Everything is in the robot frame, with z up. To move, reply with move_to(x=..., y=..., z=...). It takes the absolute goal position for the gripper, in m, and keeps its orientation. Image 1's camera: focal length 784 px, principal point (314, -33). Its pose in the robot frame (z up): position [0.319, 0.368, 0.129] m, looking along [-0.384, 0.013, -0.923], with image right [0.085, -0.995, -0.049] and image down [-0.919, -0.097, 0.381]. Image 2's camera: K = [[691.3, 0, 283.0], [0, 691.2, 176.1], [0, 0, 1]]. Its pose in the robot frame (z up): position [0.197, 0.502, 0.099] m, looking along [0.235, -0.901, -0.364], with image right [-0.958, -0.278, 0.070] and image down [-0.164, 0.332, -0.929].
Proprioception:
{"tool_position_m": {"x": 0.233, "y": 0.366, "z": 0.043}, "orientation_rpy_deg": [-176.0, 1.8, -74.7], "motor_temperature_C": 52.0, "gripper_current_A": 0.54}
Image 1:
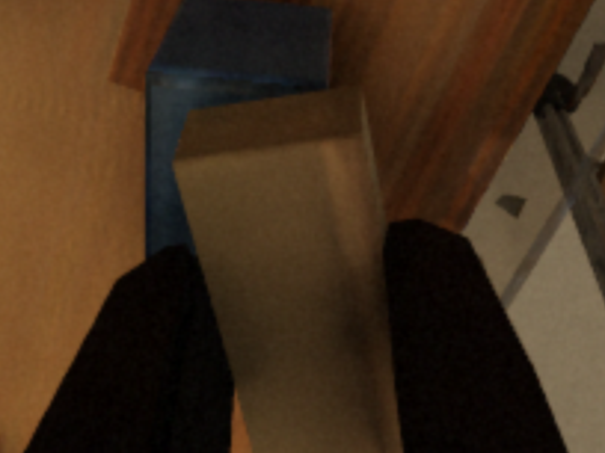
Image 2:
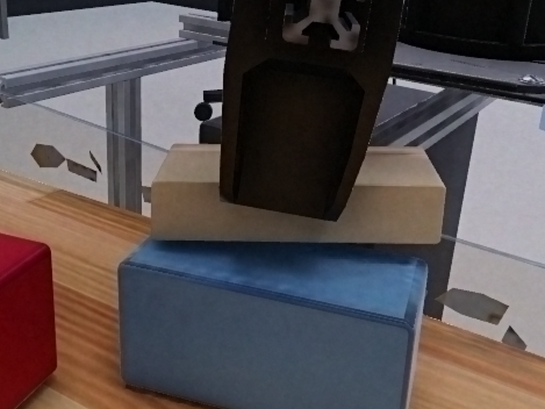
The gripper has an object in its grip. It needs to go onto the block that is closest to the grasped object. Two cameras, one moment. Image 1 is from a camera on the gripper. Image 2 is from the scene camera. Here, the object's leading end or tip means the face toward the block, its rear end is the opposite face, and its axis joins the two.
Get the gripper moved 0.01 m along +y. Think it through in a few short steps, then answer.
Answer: Now at {"x": 0.233, "y": 0.366, "z": 0.043}
Move by {"x": 0.000, "y": 0.010, "z": 0.000}
x: 0.233 + 0.000 = 0.233
y: 0.366 + 0.010 = 0.376
z: 0.043 + 0.000 = 0.043
Answer: move_to(x=0.233, y=0.376, z=0.043)
